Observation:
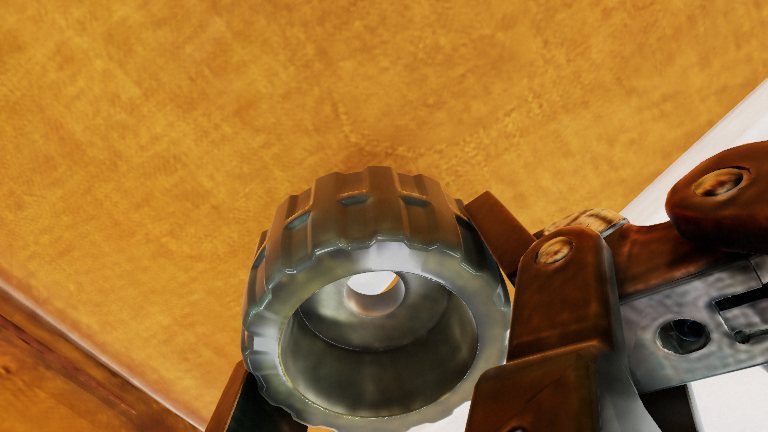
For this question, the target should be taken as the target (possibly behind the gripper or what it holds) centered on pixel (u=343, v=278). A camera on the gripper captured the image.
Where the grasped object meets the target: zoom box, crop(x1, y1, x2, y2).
crop(240, 92, 580, 432)
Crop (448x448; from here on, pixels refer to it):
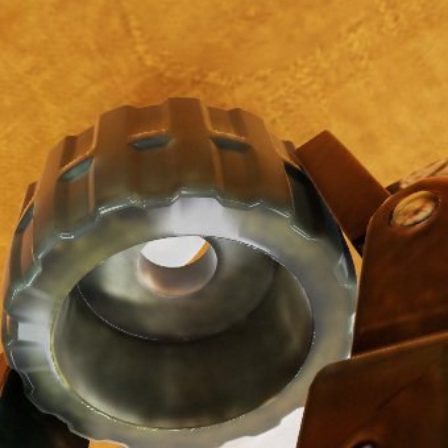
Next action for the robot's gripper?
Shift the grasped object 8 mm left and 3 mm away from the camera. Then slide it straight on.
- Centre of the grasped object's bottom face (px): (174, 234)
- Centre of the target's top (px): (136, 246)
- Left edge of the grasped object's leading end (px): (20, 241)
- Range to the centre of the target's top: 12.4 cm
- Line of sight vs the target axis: 35°
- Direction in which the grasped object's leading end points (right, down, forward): [-0.08, -0.48, 0.87]
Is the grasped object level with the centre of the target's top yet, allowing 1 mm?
Yes
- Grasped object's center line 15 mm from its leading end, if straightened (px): (177, 281)
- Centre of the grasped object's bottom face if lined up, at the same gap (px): (136, 248)
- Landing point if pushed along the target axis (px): (173, 232)
